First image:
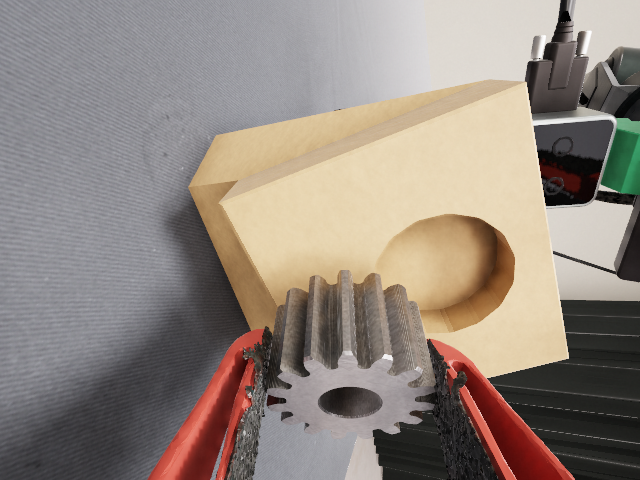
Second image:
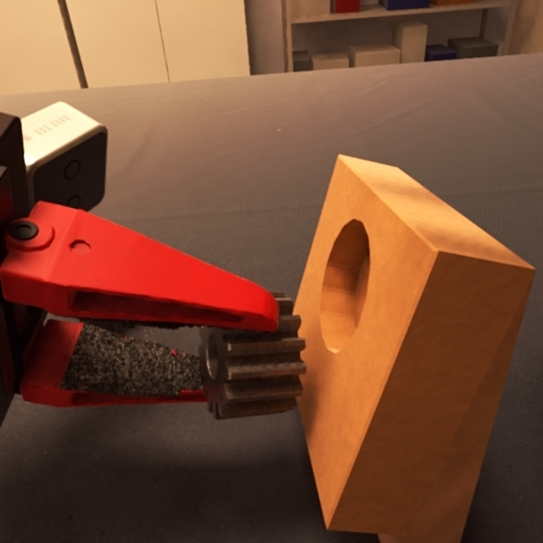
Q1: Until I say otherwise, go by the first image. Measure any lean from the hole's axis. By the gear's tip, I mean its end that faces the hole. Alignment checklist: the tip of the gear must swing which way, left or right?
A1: left
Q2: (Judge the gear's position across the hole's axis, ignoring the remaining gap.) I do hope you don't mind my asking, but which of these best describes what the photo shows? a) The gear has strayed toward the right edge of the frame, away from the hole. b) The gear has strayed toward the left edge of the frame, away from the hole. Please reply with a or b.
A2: b
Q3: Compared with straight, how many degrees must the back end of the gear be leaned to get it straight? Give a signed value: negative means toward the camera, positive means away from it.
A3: -13°
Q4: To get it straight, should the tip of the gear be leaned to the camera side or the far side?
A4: Lean it 13° to the far side.
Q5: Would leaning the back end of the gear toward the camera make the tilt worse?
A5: No
